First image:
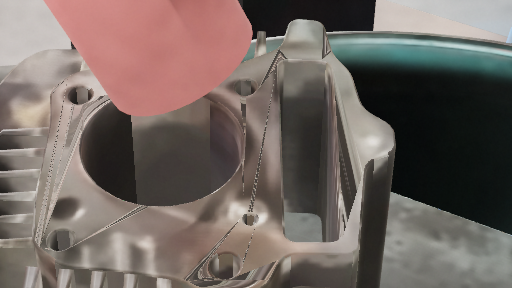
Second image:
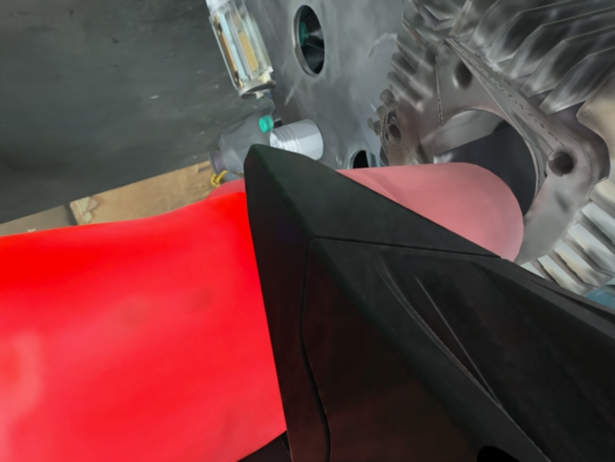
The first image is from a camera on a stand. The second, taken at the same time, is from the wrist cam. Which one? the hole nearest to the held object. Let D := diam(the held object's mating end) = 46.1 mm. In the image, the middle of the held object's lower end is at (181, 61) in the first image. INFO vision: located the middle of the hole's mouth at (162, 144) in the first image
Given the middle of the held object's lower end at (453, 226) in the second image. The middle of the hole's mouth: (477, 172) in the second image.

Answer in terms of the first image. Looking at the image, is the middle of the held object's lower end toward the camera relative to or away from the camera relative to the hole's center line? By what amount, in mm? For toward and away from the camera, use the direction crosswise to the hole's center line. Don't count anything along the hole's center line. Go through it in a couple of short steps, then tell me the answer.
The first image: leading end at (181, 61), hole at (162, 144)
The second image: leading end at (453, 226), hole at (477, 172)
Let g be the gap along the axis, d the offset away from the first image's camera, and s the offset to the right in the first image
s ≈ 6.4 mm
In the first image it looks 24.0 mm out along the axis: 0.7 g + 0.72 d - 0.01 s = 24.0
In the second image it looks 14.2 mm out along the axis: 0.71 g - 0.35 d + 0.61 s = 14.2
Solving: g = 20.9 mm, d = 13.1 mm
Answer: Away, 13.1 mm
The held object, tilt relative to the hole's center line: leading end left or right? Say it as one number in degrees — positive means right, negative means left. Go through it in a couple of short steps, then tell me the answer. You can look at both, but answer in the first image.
Leading end at (181, 61)
10 mm back along its center line: (165, 35)
If it were straight, that would be at (180, 35)
The difference has a component of 15.0 px left
At about 3.49 px/mm, that's 15.0 / 3.49 = 4.3 mm
Its rear end leans asin(4.3 / 10) = 25° that way, so its leading end points right
Answer: 25
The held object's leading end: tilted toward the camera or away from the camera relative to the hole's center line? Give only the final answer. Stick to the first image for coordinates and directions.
Toward
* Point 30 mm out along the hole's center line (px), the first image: (158, 70)
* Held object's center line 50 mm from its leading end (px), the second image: (381, 253)
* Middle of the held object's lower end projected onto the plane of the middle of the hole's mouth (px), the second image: (494, 207)
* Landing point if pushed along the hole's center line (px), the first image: (182, 112)
